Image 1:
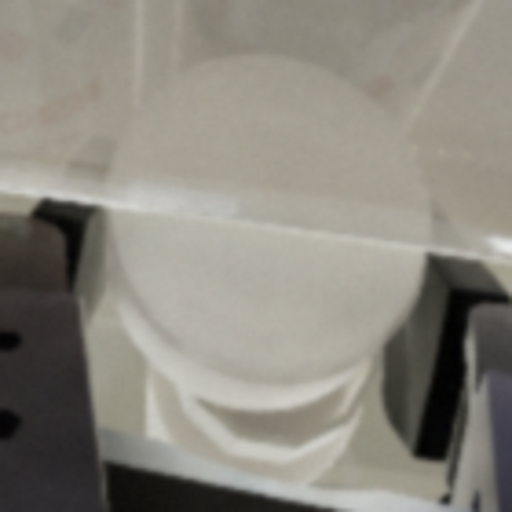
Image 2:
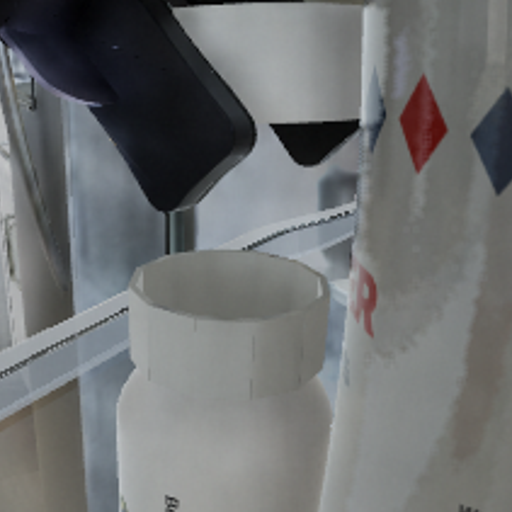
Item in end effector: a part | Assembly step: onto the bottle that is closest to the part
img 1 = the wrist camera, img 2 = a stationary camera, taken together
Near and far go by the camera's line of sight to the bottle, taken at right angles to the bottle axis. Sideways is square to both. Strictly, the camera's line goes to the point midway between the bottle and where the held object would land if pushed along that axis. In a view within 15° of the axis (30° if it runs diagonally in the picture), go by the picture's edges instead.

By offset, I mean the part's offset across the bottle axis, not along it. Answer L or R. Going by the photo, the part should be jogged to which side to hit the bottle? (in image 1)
R
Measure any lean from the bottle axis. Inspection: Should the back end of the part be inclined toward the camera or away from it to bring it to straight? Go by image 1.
The back end should be inclined 3° away from the camera.
